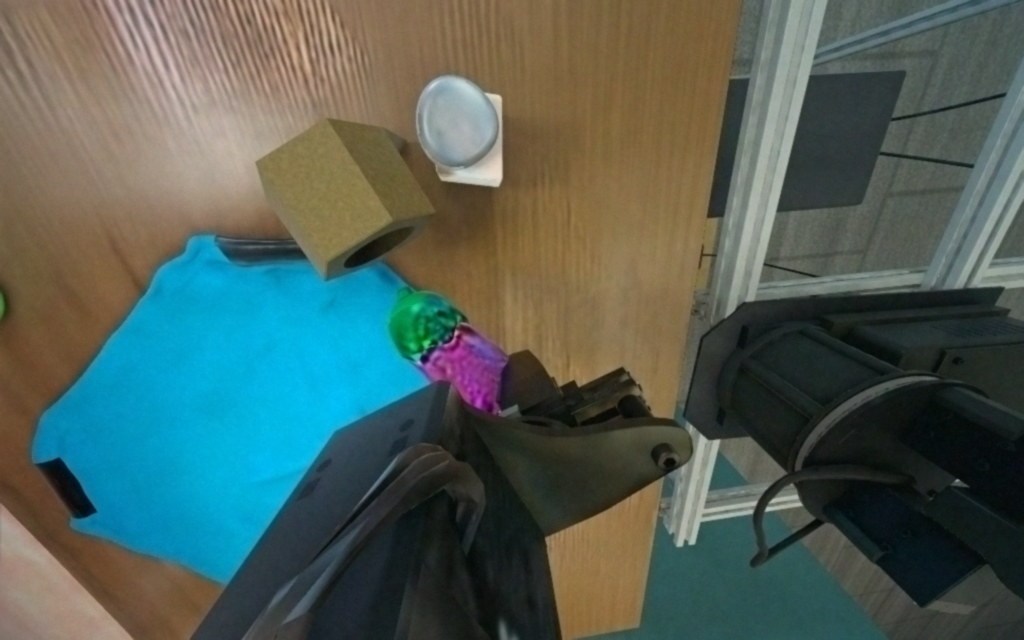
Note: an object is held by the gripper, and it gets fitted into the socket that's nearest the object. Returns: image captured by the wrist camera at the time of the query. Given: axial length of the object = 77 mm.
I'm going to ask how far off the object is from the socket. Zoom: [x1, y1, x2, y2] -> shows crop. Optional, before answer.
[290, 160, 590, 460]
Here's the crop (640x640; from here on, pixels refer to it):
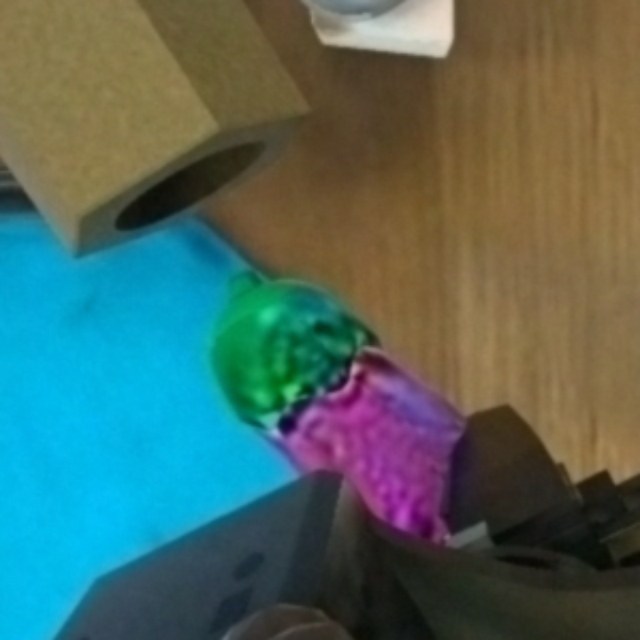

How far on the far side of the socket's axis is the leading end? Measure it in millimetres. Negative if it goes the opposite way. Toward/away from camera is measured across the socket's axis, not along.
-5.3
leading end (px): (235, 272)
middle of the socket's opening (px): (193, 186)
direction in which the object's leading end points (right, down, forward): [-0.52, -0.84, -0.16]
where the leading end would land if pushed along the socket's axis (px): (178, 186)
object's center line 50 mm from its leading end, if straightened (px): (393, 506)
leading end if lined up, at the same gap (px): (248, 268)
